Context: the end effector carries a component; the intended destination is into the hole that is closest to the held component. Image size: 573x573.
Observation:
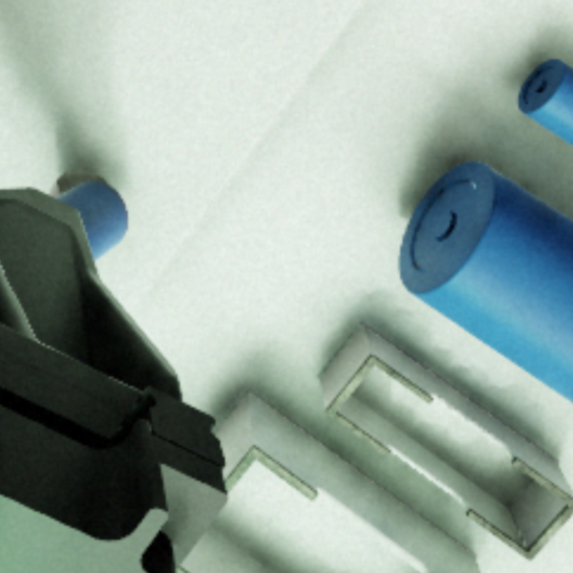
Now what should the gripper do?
Swing the component's rear end 19.6 degrees right and 3.8 degrees away from the camera, pivoting on its leading end. Move the component 4.3 mm left and 1.2 mm away from the camera. Then push it straight in.

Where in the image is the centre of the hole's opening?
[82, 203]

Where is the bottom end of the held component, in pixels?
[98, 214]

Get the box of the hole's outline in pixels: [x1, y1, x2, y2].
[48, 170, 116, 237]

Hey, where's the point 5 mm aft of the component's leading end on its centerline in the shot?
[89, 220]

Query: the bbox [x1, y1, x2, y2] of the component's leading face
[67, 179, 129, 249]

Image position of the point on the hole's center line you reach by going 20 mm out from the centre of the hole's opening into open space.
[70, 243]

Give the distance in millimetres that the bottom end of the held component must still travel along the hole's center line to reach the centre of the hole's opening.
5.2 mm

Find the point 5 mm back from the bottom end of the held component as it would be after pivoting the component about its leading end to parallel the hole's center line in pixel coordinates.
[95, 224]

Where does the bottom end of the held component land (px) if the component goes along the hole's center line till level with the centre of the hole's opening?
[100, 204]
